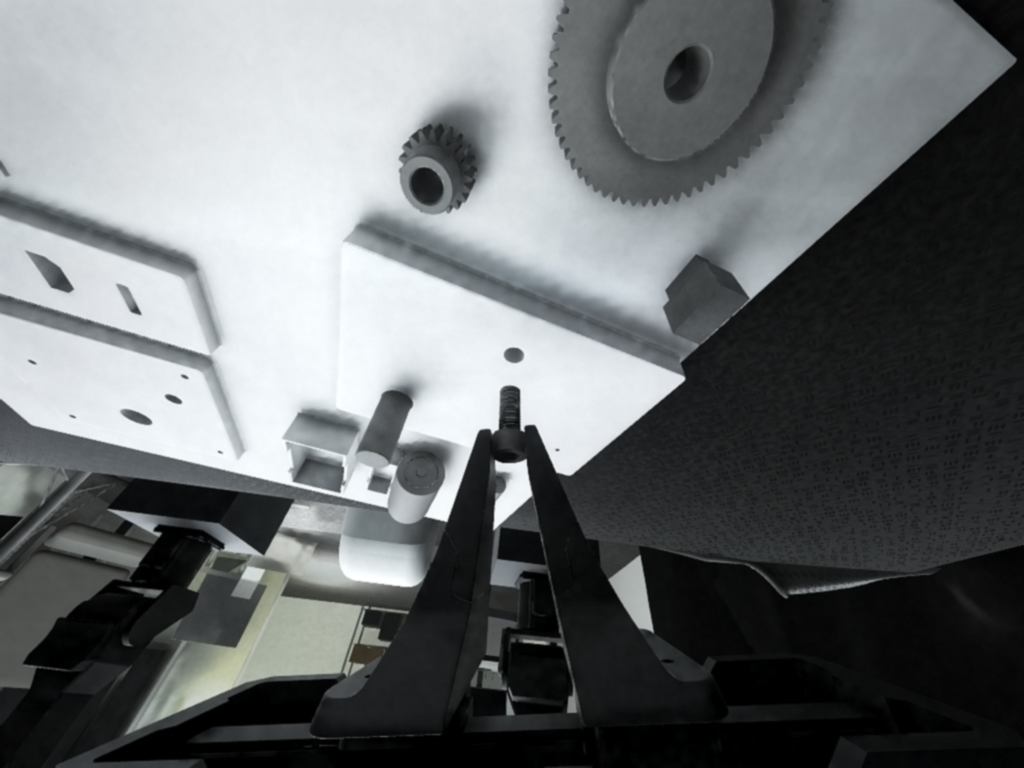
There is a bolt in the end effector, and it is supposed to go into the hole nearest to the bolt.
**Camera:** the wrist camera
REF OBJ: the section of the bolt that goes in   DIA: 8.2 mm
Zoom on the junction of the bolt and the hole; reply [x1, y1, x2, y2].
[410, 290, 590, 470]
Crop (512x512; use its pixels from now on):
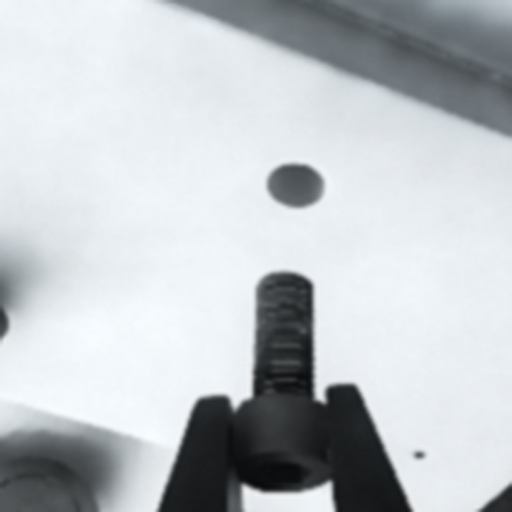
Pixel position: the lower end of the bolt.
[285, 286]
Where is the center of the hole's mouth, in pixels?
[296, 186]
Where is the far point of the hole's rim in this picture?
[293, 207]
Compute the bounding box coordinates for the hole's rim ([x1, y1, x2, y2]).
[267, 164, 325, 207]
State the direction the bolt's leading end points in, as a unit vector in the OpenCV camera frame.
[0.01, -0.81, 0.59]
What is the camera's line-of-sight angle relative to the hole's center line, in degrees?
42 degrees
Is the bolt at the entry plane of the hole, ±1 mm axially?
no
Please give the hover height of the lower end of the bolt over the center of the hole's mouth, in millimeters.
21 mm
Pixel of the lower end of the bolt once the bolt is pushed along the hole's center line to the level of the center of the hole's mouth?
[296, 186]
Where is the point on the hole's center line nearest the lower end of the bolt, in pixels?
[284, 286]
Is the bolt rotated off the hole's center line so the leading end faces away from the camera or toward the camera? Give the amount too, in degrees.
toward, 7 degrees
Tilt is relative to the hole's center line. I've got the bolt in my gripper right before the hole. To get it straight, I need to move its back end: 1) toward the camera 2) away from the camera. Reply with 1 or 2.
1
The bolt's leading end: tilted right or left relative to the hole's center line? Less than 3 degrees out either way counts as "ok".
left
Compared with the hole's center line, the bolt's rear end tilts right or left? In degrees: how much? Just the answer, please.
right, 5 degrees
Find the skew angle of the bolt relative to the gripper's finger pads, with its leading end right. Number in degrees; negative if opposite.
3
